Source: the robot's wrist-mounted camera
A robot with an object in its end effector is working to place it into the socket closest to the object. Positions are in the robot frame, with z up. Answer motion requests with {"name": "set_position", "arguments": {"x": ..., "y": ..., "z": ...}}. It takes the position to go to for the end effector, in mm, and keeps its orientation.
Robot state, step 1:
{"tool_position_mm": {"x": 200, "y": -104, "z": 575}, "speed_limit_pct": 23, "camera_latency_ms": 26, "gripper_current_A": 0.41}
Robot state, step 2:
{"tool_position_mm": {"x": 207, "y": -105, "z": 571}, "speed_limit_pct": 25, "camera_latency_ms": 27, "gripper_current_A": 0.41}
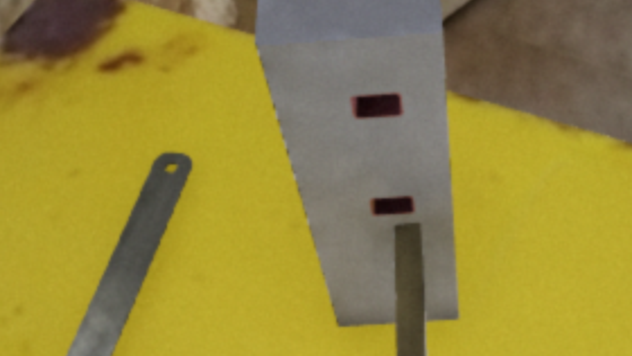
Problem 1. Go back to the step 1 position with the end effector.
{"name": "set_position", "arguments": {"x": 200, "y": -104, "z": 575}}
